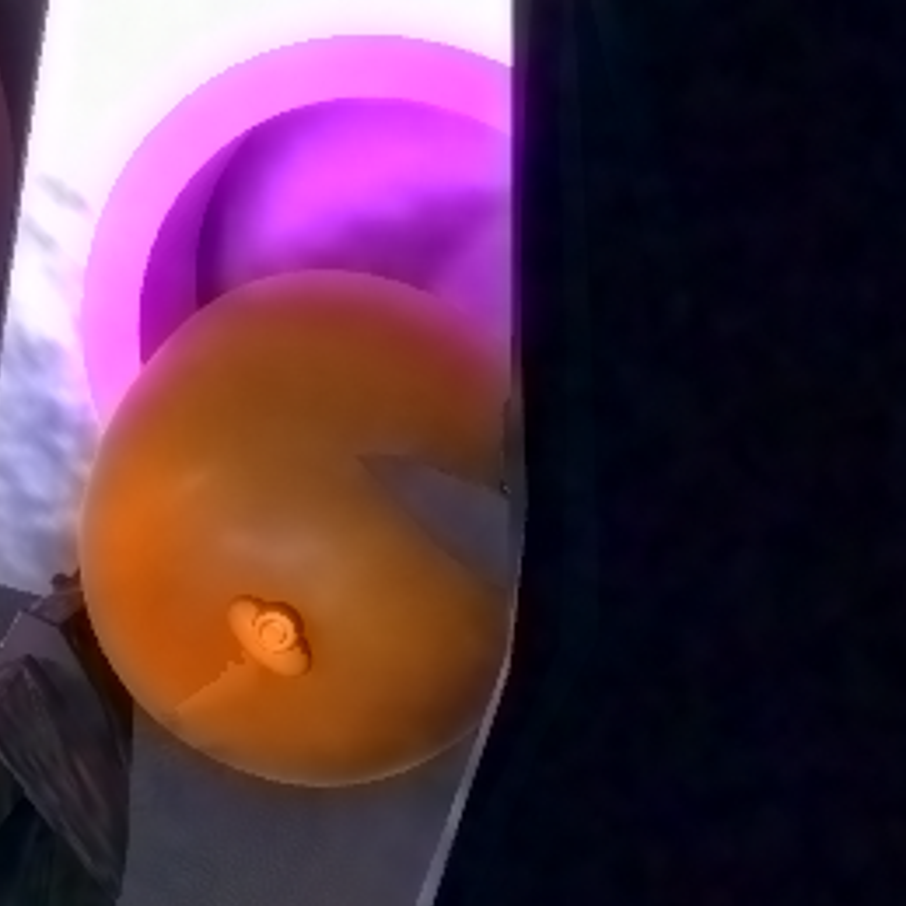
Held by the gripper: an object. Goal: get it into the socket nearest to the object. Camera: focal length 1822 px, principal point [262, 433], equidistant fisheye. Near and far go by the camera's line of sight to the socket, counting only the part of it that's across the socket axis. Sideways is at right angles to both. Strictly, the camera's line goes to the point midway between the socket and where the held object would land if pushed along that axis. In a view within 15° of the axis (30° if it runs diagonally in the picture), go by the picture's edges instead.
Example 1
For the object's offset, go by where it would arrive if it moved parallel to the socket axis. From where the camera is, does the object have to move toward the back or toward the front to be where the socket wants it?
front

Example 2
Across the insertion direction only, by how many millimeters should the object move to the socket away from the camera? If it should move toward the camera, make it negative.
-14.3 mm
